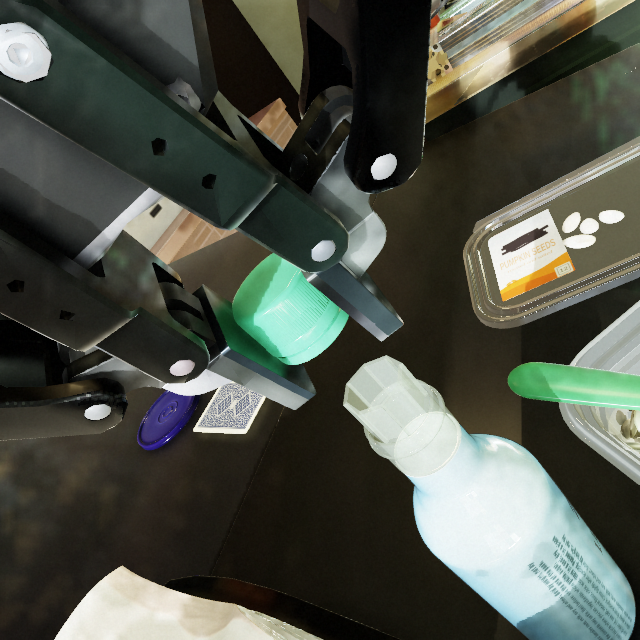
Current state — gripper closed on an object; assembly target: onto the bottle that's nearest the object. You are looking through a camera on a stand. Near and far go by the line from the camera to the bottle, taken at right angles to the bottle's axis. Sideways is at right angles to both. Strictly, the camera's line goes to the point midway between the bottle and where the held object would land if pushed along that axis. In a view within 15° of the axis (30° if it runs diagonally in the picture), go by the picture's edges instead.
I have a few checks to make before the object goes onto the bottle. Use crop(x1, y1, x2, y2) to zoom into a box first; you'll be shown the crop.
crop(200, 240, 430, 470)
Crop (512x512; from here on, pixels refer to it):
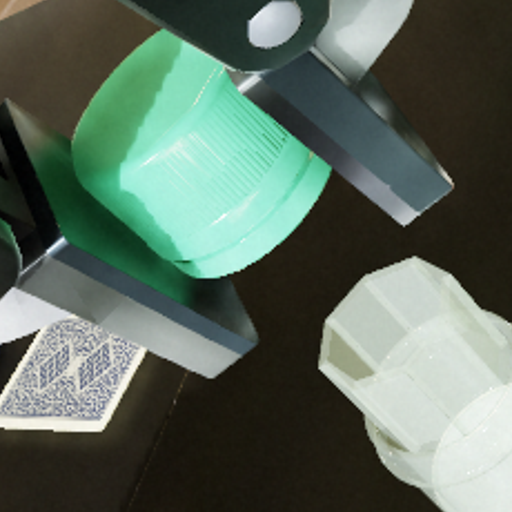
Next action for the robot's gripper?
Tilt the object's rear end 3° right, pivoting on its bottom. Then push it straight on.
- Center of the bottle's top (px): (383, 321)
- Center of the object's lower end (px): (252, 190)
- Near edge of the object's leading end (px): (291, 233)
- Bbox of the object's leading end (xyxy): [172, 107, 338, 279]
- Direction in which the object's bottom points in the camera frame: [0.63, 0.60, 0.50]
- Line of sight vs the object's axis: 60°
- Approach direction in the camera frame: [0.59, 0.65, 0.48]
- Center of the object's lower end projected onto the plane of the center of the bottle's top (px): (374, 321)
